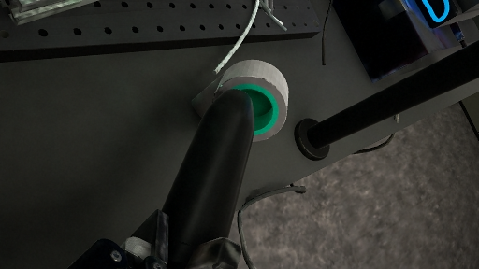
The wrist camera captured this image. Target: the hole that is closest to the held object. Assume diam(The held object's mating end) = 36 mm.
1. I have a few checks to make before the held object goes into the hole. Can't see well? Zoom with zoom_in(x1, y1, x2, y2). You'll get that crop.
zoom_in(110, 0, 340, 230)
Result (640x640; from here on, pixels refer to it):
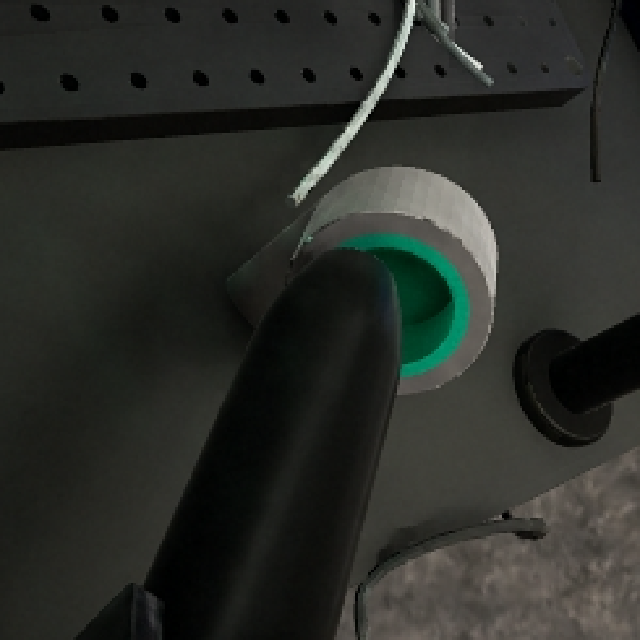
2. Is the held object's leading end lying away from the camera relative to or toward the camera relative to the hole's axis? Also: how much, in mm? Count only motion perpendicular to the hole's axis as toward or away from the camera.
toward, 7 mm
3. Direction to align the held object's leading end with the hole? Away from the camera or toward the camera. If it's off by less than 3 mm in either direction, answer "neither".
away
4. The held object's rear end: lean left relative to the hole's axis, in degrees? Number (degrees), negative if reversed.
+1
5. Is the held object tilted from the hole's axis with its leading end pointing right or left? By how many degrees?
right, 1 degree
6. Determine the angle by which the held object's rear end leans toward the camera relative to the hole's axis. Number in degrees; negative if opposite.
-10
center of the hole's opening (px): (386, 308)
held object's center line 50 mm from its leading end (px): (310, 405)
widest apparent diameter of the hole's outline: 135 px
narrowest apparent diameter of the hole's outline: 116 px
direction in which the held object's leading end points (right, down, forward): [0.20, -0.66, 0.73]
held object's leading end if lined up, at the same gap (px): (385, 315)
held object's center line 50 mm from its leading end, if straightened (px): (320, 379)
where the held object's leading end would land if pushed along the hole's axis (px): (354, 275)
